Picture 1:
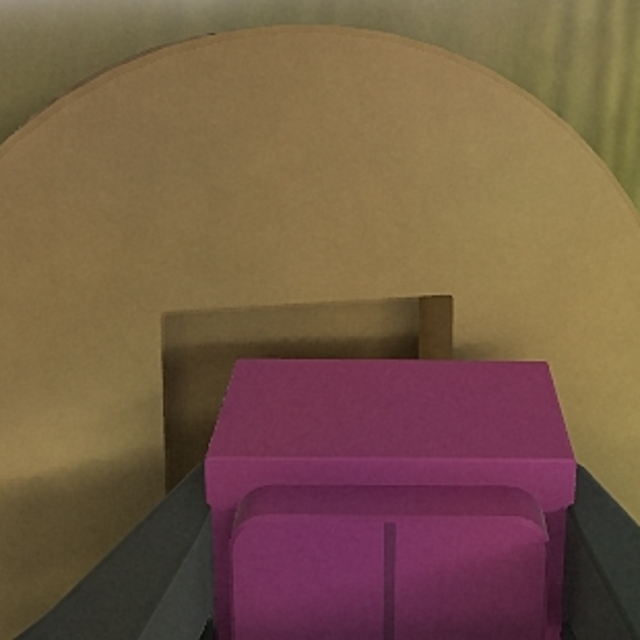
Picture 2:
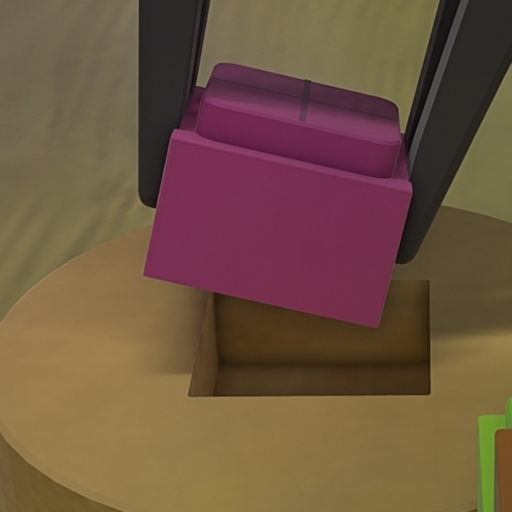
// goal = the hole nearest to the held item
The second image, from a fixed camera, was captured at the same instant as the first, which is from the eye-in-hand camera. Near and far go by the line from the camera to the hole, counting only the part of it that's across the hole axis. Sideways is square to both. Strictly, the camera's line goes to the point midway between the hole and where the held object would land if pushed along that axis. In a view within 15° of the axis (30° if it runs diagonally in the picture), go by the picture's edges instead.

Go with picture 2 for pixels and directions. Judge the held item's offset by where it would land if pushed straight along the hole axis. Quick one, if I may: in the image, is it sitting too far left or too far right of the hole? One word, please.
left
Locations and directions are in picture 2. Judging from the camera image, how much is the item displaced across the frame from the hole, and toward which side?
6 mm toward the left
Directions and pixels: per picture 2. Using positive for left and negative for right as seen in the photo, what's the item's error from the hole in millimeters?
+6 mm
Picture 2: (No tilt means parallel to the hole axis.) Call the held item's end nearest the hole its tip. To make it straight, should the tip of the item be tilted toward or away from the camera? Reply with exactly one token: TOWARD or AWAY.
AWAY
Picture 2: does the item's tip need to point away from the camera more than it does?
yes
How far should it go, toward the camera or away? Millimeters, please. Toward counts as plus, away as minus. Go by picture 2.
+4 mm
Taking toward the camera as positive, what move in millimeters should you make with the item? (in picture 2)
4 mm
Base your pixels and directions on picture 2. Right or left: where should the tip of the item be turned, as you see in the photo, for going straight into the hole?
right
